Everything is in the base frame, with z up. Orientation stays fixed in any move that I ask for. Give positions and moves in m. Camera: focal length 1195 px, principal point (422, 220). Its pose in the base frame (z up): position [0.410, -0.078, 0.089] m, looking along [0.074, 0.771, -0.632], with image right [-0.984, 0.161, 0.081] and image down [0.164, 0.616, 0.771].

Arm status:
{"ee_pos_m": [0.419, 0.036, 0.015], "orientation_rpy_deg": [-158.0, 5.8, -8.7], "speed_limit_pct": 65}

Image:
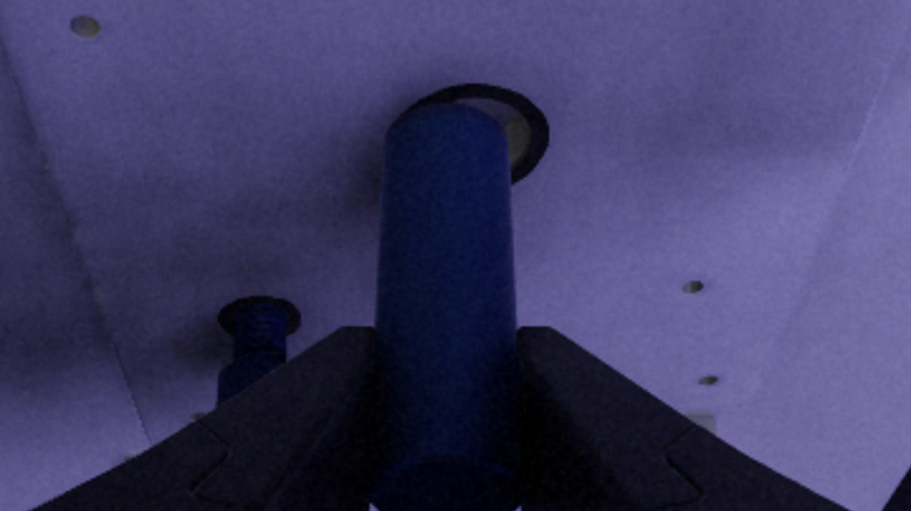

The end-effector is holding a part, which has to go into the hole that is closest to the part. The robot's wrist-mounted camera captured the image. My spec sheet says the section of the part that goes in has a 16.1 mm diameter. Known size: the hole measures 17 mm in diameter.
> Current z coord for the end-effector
0.015
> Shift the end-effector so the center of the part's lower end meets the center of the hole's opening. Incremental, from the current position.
[-0.003, 0.005, -0.005]
